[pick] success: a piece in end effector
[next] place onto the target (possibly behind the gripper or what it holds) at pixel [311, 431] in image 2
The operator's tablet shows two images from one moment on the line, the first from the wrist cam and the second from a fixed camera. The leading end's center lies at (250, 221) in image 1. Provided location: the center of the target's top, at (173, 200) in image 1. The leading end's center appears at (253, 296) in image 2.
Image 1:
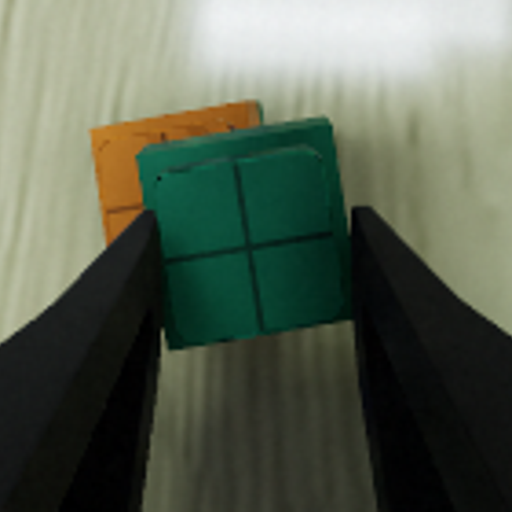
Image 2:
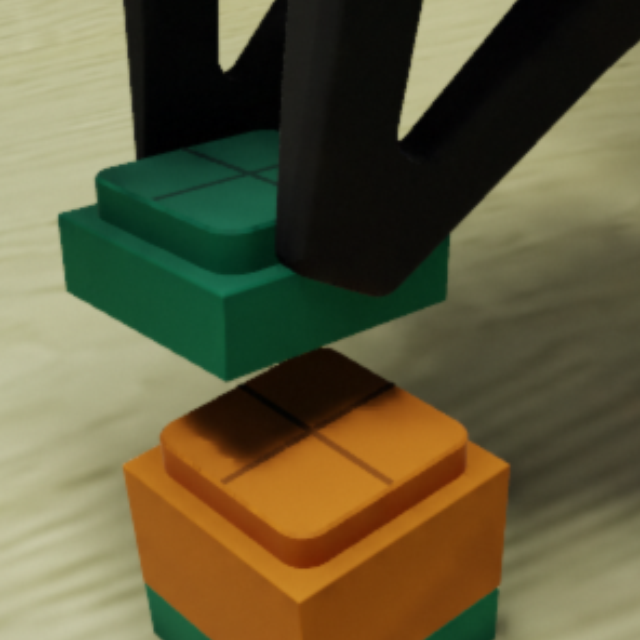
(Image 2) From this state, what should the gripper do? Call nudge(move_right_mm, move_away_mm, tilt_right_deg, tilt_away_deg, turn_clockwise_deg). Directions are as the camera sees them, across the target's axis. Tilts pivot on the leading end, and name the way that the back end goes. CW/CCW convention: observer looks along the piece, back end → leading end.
nudge(5.6, -14.6, -3, -8, -1)

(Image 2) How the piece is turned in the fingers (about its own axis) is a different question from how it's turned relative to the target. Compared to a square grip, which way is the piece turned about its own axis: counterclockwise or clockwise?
Counterclockwise
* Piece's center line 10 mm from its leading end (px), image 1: (249, 238)
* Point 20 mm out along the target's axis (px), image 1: (145, 218)
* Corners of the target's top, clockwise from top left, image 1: (93, 140), (232, 116), (256, 262), (114, 285)
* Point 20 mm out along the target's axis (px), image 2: (303, 274)
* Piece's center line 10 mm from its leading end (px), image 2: (250, 212)
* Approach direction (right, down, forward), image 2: [0.06, 0.73, 0.68]
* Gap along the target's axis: 9 mm
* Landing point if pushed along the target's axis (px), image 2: (258, 360)
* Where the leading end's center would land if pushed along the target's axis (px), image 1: (256, 212)

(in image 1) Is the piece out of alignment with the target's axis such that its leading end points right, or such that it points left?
Left

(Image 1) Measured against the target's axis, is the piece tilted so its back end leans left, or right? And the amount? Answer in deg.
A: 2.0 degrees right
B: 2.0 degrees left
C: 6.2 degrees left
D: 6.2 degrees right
D
